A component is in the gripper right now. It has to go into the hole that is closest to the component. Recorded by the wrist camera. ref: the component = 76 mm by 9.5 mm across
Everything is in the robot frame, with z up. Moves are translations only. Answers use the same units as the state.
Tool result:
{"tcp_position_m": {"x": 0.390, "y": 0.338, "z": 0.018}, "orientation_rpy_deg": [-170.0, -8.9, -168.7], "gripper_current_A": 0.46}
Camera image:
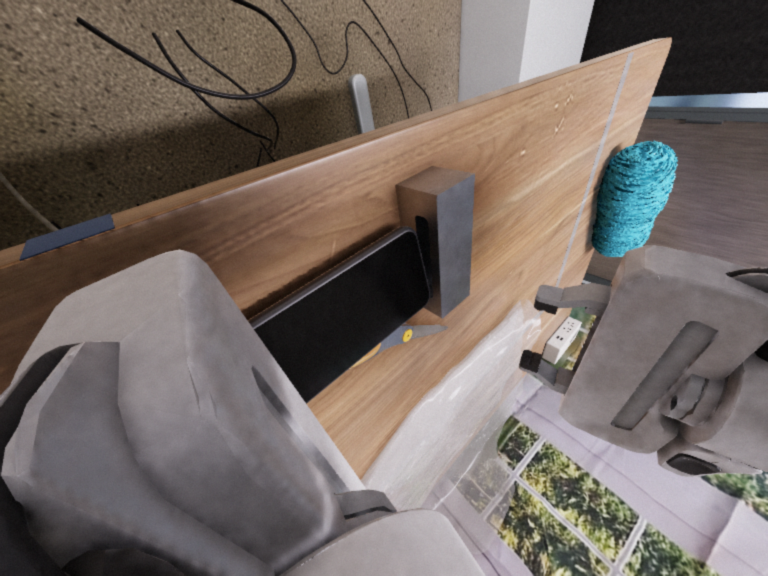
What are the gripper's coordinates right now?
{"x": 0.390, "y": 0.338, "z": 0.018}
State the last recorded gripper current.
0.46 A
